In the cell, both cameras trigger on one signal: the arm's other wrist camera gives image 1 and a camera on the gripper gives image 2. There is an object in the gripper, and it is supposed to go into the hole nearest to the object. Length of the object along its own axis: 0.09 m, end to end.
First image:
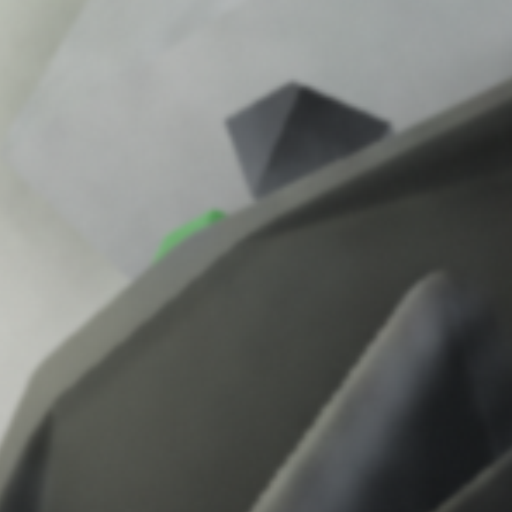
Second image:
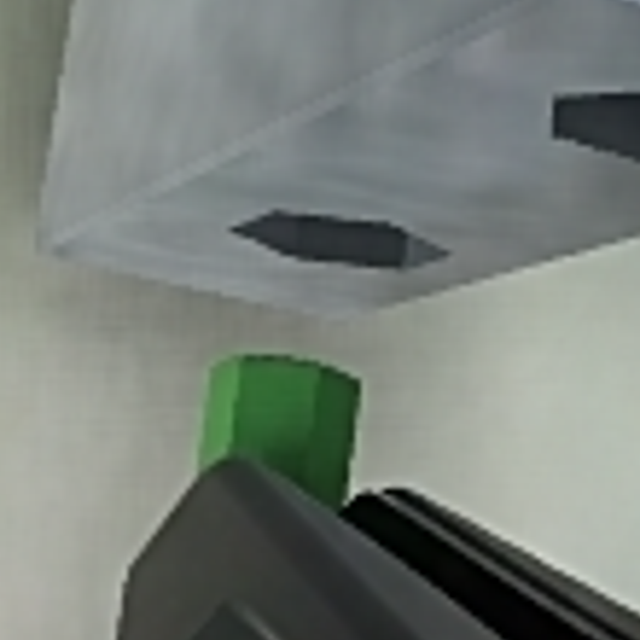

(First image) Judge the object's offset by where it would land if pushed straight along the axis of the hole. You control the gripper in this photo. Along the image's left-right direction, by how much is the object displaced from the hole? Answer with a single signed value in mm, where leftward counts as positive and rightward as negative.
+2 mm
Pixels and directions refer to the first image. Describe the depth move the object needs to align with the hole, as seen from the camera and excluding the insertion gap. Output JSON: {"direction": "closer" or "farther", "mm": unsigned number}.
{"direction": "closer", "mm": 3}
